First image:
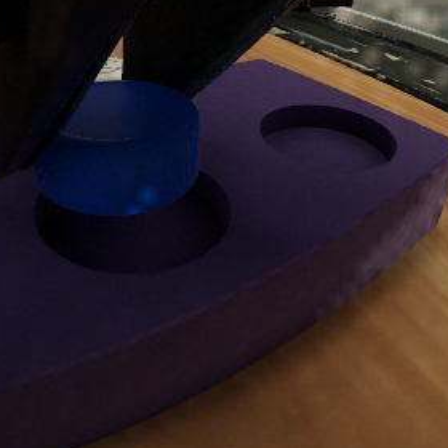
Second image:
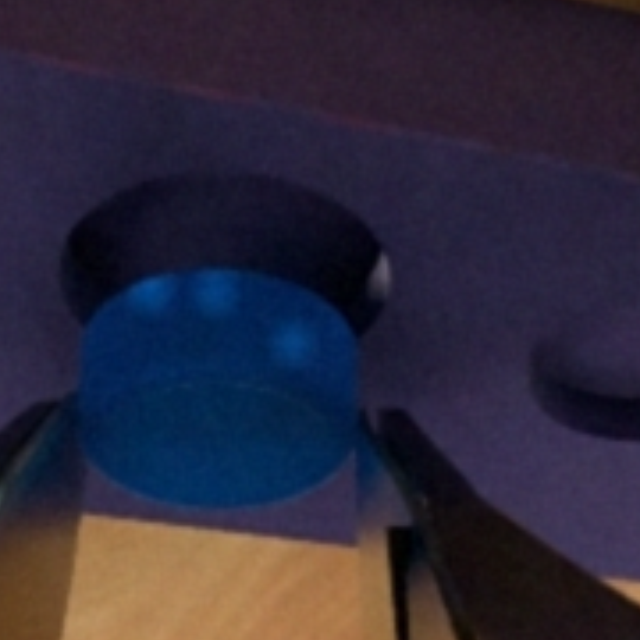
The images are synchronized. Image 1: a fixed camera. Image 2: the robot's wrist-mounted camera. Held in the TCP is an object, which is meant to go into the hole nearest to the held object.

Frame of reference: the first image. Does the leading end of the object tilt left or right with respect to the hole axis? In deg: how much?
0.5° right
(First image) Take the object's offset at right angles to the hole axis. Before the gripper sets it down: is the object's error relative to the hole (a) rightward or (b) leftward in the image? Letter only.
b
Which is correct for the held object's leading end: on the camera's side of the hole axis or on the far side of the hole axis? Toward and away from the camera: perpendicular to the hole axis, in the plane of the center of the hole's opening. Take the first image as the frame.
Far side
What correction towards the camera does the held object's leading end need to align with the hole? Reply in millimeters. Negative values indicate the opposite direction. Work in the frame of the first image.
4
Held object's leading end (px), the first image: x=116, y=166
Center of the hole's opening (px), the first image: x=132, y=204
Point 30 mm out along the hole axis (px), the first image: x=129, y=45
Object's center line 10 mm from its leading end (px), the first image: x=113, y=117
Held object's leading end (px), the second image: x=220, y=355
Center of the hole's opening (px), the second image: x=224, y=286
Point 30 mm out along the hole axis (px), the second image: x=217, y=526
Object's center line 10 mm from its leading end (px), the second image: x=218, y=431
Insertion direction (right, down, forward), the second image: [-0.01, -0.83, 0.57]
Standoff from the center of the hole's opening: 6 mm
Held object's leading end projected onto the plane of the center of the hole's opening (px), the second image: x=221, y=313
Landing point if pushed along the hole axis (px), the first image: x=117, y=192
